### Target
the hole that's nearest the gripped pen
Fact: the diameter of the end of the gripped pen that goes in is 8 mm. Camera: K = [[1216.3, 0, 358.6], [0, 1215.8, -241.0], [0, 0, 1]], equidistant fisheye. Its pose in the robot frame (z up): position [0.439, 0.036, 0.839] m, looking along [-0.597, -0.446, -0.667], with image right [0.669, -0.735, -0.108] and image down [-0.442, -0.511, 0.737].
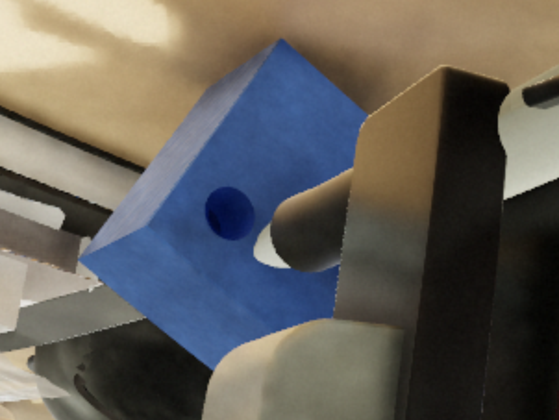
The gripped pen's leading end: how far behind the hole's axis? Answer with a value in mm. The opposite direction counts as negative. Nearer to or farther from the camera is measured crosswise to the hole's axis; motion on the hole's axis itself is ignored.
0.8
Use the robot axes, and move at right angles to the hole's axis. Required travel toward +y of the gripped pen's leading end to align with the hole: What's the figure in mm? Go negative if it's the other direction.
5.2
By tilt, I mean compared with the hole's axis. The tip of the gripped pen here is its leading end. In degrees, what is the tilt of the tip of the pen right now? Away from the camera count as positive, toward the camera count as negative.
+10°
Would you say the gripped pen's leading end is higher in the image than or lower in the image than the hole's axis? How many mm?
lower, 7.6 mm
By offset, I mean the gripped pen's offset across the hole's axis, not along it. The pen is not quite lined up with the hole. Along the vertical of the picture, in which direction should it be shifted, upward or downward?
Upward
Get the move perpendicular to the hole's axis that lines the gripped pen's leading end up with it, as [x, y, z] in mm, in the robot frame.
[-0.8, 5.2, -5.5]
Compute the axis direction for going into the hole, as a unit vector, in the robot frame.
[-0.99, -0.15, 0.00]
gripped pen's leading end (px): (264, 251)
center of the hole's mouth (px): (230, 213)
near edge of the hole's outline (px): (207, 222)
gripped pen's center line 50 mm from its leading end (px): (410, 189)
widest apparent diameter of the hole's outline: 56 px
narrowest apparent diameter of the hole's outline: 48 px
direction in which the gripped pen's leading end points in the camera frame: [-0.41, 0.49, 0.77]
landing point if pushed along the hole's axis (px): (254, 255)
